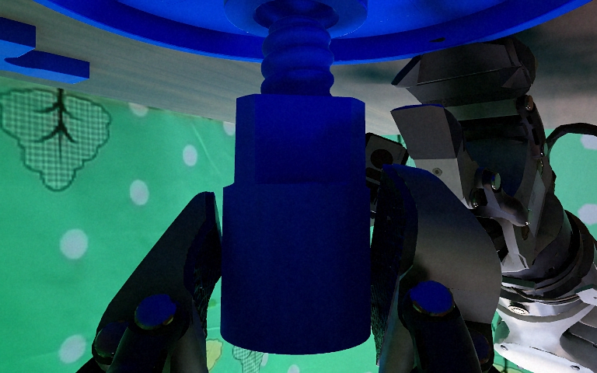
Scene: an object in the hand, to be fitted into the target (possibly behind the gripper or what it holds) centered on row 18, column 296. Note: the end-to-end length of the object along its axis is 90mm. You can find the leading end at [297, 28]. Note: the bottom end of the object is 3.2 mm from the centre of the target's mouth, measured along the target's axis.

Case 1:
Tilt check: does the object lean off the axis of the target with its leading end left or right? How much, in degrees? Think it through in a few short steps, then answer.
Leading end at [297, 28]
50 mm back along its center line: [296, 191]
If it were straight, that would be at [293, 191]
The difference has a component of 3.3 px right
At about 3.31 px/mm, that's 3.3 / 3.31 = 1.0 mm
Its back end leans asin(1.0 / 50) = 1° that way, so its leading end points left
Final answer: left, 1°

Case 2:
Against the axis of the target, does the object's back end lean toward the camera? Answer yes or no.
yes

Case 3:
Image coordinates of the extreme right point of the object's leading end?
[326, 28]

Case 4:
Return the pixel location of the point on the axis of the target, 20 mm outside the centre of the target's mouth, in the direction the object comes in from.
[294, 83]

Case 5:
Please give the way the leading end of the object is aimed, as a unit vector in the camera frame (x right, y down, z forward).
[0.01, -1.00, 0.07]

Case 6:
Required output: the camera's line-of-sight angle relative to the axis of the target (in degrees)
69°

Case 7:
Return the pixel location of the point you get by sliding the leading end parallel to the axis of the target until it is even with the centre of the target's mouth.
[297, 17]

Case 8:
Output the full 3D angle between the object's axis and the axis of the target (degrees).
5°
